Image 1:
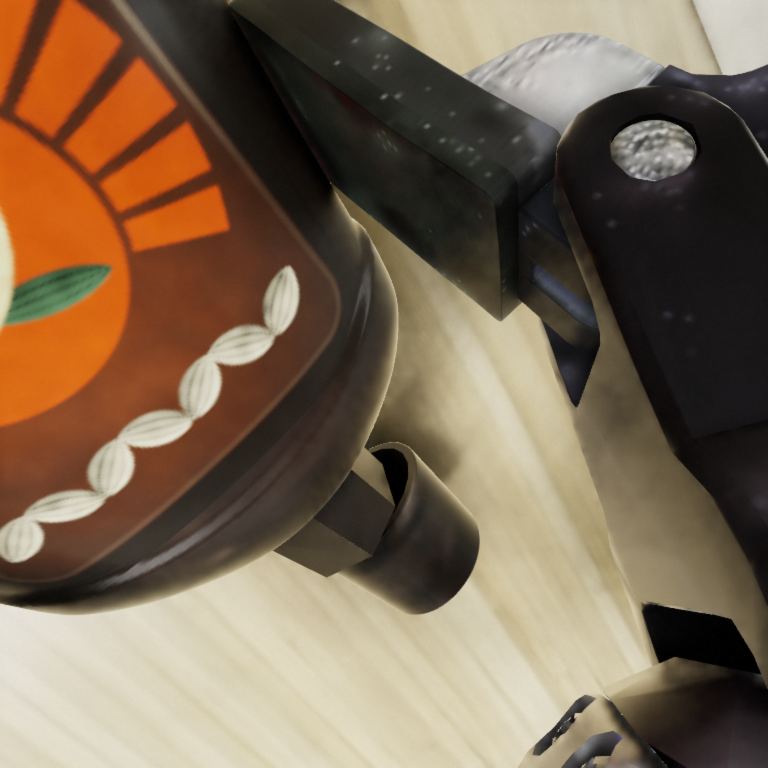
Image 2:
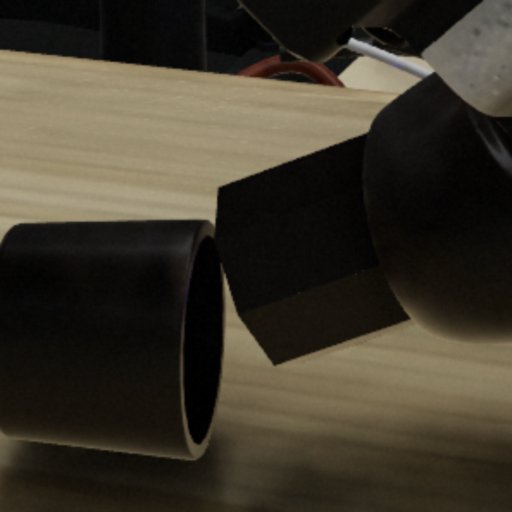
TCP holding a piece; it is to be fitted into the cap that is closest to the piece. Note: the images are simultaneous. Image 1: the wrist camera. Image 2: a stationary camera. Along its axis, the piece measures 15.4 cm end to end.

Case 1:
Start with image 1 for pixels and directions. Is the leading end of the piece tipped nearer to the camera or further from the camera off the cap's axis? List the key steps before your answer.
If it were straight, the piece would be seen about 61° from end-on
It's seen about 37° from end-on
Its rear end leans 61 - 37 = 24° nearer to the camera, so its leading end points further from the camera
Answer: further

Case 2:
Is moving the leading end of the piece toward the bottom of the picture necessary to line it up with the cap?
no

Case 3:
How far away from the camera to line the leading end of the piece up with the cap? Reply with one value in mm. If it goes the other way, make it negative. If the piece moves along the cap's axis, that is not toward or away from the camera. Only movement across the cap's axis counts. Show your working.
Image 1: leading end at (336, 510), cap at (360, 499)
Image 2: leading end at (260, 275), cap at (203, 340)
Let g be the gap along the axis, d the offset away from image 1's camera, and s the offset downward in image 1
s ≈ 4.9 mm
In image 1 it looks 2.3 mm out along the axis: 0.86 g + 0.51 d - 0.01 s = 2.3
In image 2 it looks -8.7 mm across the axis (down is positive): 0.84 d - 0.54 s = -8.7
Solving: g = 7.0 mm, d = -7.2 mm
Answer: +7.2

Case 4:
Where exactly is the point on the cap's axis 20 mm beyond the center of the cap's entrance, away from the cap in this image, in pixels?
(294, 445)

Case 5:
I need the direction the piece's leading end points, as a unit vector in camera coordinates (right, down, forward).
[0.43, 0.51, 0.74]

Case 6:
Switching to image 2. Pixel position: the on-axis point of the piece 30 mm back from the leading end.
(470, 201)

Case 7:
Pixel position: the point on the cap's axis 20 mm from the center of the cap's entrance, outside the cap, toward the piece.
(356, 347)

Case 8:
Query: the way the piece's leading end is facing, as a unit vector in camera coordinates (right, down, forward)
[-0.86, 0.30, 0.41]

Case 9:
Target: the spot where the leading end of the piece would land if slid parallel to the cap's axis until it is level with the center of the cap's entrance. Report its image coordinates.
(207, 273)

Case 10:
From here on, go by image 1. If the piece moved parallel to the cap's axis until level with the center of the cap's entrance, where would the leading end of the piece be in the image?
(359, 528)
